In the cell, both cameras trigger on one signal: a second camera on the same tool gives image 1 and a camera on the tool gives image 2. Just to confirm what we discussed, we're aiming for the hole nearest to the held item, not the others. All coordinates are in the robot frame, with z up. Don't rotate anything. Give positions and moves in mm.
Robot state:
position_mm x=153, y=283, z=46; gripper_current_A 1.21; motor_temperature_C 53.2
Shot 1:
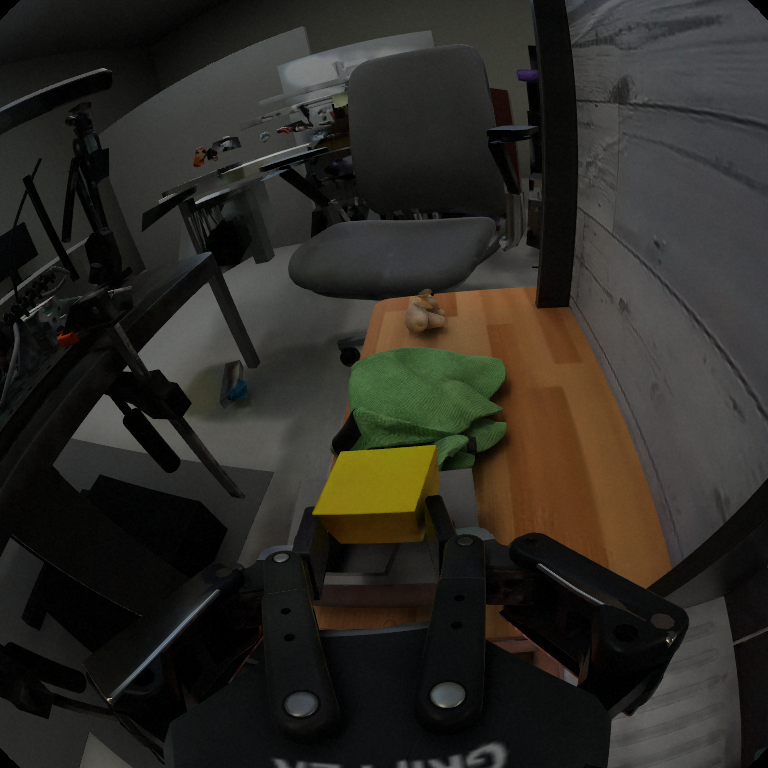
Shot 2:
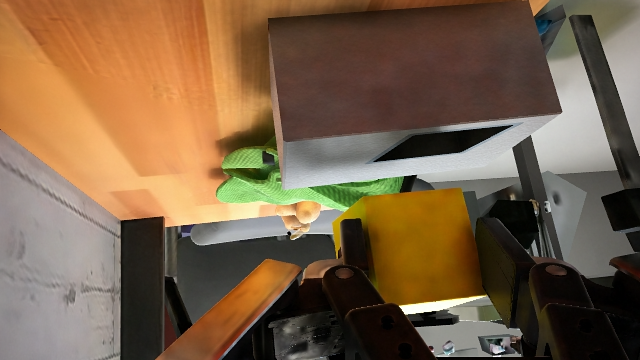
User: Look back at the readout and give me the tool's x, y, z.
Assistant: x=153, y=283, z=46
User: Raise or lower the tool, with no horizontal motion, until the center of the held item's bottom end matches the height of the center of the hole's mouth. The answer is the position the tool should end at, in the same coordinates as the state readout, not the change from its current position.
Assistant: x=153, y=283, z=25
